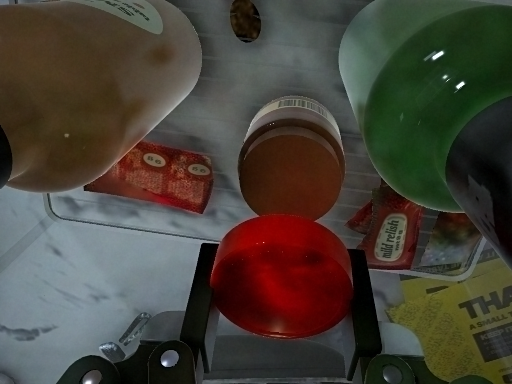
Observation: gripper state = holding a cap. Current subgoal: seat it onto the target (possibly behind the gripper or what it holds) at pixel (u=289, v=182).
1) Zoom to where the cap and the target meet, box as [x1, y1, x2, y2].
[150, 100, 430, 380]
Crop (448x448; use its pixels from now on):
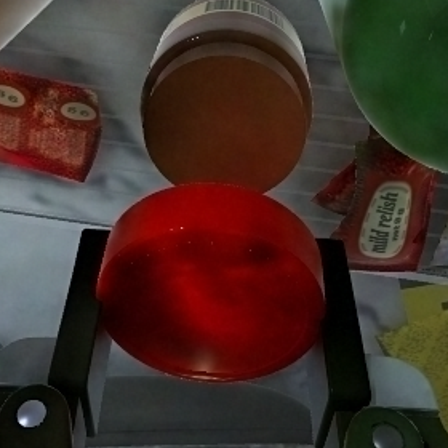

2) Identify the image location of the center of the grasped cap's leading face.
[211, 266]

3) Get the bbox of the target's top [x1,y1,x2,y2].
[144, 55, 306, 201]

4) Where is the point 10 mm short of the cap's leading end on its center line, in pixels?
[209, 303]

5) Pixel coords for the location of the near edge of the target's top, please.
[230, 54]

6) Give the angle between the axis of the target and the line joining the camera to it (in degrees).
26.1°

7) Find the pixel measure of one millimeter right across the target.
4.1

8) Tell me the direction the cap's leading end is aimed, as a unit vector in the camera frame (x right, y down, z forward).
[0.11, -0.57, 0.81]

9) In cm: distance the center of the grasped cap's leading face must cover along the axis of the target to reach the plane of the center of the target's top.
3.42 cm

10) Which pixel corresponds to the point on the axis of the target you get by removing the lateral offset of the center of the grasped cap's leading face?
[216, 208]

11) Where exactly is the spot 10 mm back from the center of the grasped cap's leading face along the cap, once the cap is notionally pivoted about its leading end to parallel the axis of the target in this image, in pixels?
[208, 298]

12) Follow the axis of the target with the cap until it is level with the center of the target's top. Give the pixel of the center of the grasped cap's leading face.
[219, 182]

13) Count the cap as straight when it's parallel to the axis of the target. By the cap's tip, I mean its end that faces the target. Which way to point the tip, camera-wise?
Away from the camera.

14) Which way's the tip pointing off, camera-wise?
Toward the camera.

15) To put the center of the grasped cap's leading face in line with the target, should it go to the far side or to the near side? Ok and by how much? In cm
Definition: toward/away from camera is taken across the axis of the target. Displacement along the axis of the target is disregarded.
Near side, 1.41 cm
